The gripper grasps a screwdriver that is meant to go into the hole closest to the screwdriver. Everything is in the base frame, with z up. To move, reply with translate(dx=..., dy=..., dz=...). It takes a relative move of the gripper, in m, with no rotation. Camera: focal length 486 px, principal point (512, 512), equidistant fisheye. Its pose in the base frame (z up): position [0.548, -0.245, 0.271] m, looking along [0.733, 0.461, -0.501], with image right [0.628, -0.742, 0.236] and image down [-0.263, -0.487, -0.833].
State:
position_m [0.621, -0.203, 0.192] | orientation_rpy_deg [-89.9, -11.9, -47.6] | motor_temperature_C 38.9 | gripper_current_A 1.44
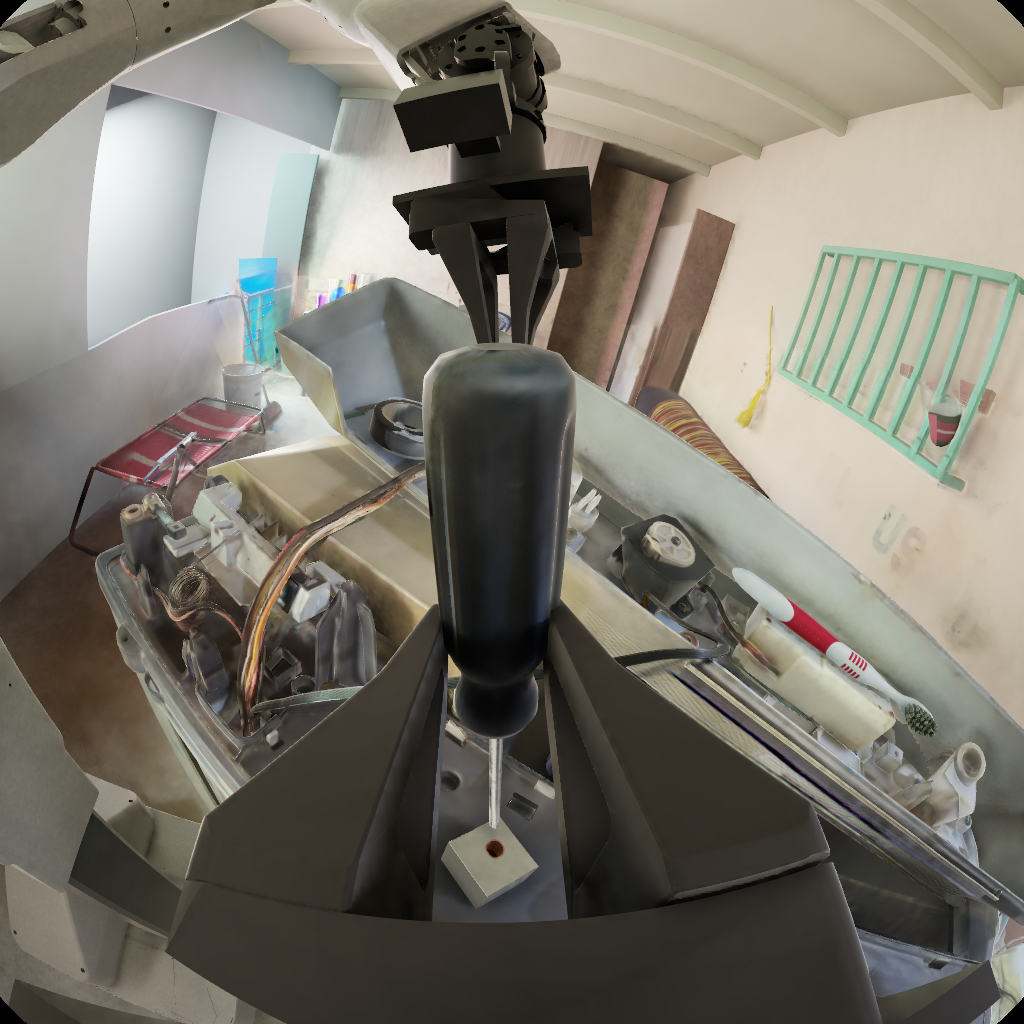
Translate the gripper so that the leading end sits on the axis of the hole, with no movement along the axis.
translate(dx=-0.007, dy=-0.006, dz=0.000)
